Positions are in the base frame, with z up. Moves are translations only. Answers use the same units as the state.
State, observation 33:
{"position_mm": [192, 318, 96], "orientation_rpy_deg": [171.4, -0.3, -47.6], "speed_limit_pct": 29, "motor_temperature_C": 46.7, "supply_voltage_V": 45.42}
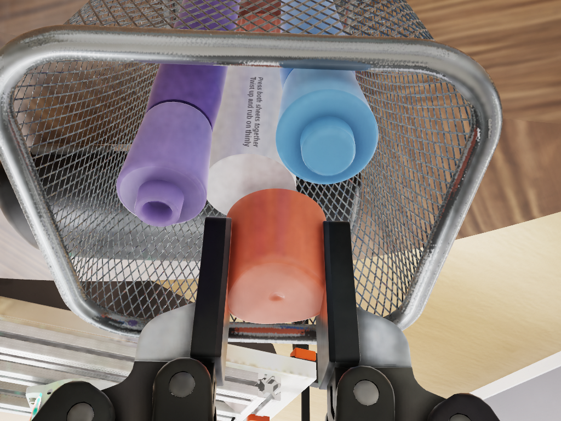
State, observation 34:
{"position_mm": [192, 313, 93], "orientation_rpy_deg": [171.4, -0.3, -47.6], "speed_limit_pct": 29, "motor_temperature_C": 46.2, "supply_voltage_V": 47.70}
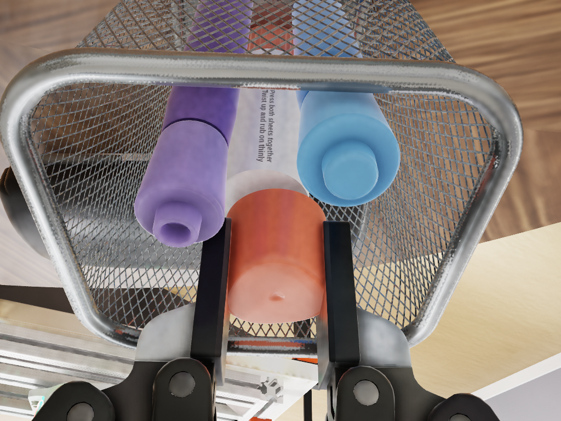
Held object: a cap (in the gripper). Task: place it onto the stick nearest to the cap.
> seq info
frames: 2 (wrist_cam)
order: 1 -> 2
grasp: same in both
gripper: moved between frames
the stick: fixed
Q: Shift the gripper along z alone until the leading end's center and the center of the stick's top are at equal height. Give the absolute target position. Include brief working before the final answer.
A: Now at [192, 313, 93]
Move by [0, 0, -6]
x: 192 + 0 = 192
y: 313 + 0 = 313
z: 93 - 6 = 87
So: [192, 313, 87]
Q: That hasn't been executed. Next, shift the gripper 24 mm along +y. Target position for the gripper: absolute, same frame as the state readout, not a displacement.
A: [192, 337, 93]
